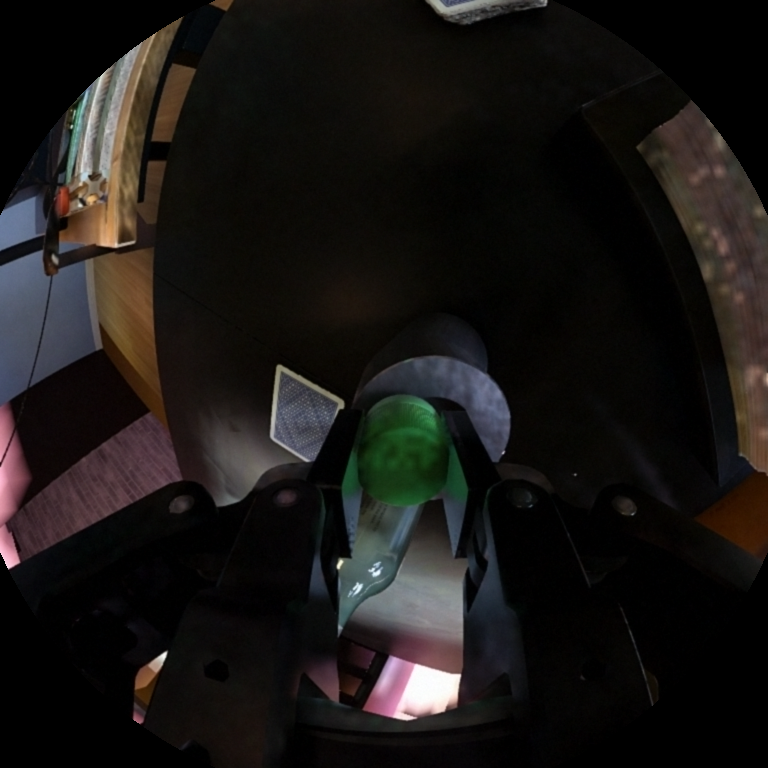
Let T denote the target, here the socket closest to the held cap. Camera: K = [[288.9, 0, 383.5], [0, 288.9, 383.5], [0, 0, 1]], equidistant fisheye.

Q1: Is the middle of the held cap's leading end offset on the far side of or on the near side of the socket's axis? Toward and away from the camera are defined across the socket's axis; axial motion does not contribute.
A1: Near side
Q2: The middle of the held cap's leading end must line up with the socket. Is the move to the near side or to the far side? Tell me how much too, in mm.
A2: 6 mm to the far side
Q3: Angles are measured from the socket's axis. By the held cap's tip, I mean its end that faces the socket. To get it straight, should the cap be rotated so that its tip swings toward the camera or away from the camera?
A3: Toward the camera
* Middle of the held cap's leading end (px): (402, 430)
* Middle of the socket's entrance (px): (430, 439)
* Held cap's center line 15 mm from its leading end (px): (403, 456)
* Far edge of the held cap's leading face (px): (407, 463)
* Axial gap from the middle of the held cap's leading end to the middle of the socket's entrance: 3 mm
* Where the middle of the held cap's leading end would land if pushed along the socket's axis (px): (402, 426)
